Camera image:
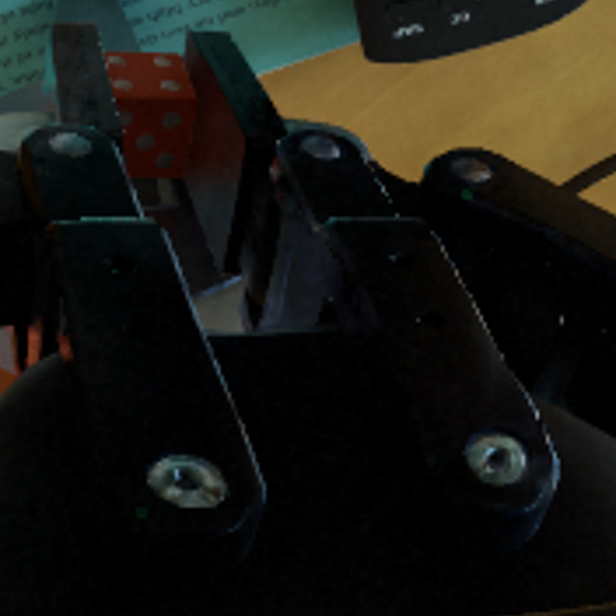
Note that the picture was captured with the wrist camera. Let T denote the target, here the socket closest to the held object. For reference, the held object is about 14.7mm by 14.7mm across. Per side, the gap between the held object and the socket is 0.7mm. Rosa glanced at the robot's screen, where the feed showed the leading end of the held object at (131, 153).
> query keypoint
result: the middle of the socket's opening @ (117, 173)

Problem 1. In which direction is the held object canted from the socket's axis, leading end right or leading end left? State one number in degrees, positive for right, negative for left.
-4
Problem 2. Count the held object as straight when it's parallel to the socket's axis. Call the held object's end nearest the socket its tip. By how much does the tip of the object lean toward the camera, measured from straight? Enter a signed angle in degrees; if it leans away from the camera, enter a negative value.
6°
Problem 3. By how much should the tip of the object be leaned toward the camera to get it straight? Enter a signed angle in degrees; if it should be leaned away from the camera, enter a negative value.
-6°
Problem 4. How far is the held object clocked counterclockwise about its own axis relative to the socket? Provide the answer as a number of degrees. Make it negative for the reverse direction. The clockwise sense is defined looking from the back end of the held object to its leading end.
1
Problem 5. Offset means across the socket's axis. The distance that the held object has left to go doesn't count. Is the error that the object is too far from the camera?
Yes
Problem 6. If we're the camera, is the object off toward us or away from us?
away from us
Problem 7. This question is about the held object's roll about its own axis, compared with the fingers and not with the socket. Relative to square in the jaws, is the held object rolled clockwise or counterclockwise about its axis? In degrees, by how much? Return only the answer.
0 degrees
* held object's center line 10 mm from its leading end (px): (139, 99)
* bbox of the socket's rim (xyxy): [64, 140, 174, 208]
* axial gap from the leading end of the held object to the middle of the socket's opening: 2.8 mm
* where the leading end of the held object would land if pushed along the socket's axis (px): (130, 166)
